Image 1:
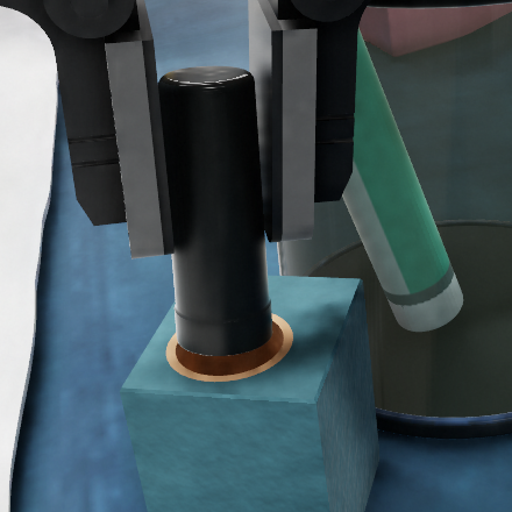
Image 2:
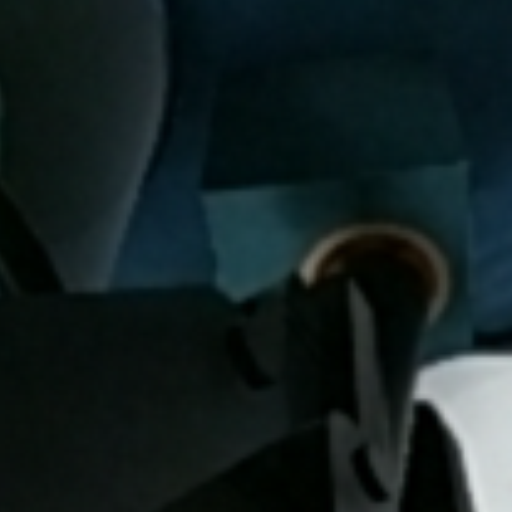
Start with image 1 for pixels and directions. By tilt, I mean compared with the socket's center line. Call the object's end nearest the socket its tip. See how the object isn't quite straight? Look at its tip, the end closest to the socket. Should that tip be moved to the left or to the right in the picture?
Right

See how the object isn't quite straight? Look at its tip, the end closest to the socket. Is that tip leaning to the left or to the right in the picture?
Left

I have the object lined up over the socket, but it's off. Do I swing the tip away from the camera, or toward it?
Away from the camera.
